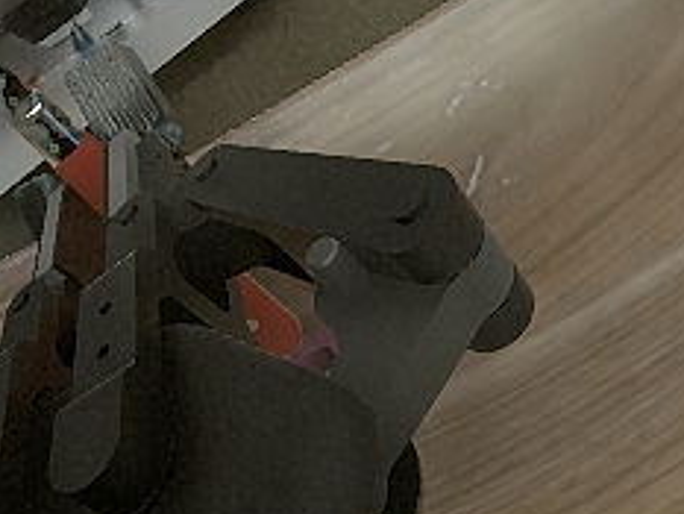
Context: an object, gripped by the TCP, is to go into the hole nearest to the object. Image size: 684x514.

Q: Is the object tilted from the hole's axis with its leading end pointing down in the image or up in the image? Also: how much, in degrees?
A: up, 1 degree
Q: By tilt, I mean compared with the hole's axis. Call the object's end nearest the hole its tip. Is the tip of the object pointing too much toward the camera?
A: No
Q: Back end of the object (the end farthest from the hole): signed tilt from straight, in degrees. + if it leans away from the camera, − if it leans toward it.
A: -3°
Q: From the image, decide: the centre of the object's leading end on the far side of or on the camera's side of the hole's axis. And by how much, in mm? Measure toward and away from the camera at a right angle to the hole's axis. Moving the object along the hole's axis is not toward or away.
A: camera's side, 1.5 mm
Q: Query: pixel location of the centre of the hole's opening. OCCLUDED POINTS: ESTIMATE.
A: [308, 370]
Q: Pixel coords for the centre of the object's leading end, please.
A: [287, 351]
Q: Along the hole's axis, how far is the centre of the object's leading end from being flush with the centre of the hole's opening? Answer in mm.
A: 11.7 mm
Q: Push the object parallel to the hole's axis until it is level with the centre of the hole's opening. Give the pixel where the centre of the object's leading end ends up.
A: [310, 372]
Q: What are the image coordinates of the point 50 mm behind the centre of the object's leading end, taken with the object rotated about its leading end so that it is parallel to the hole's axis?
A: [172, 241]
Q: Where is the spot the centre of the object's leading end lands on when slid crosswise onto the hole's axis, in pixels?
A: [285, 348]
